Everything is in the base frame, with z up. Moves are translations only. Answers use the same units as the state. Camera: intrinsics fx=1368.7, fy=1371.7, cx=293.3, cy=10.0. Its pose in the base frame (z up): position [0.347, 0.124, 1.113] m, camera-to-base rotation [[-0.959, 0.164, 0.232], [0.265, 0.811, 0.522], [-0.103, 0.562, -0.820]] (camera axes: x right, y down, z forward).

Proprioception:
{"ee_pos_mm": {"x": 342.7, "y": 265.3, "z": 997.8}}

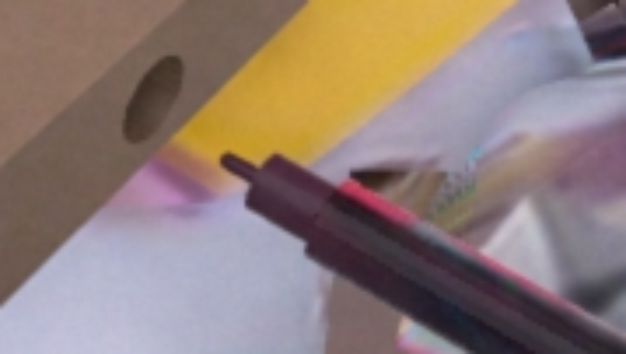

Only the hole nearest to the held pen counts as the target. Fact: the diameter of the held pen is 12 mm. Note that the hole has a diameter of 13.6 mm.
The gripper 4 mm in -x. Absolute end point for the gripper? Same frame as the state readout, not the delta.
{"x": 338.7, "y": 265.3, "z": 997.8}
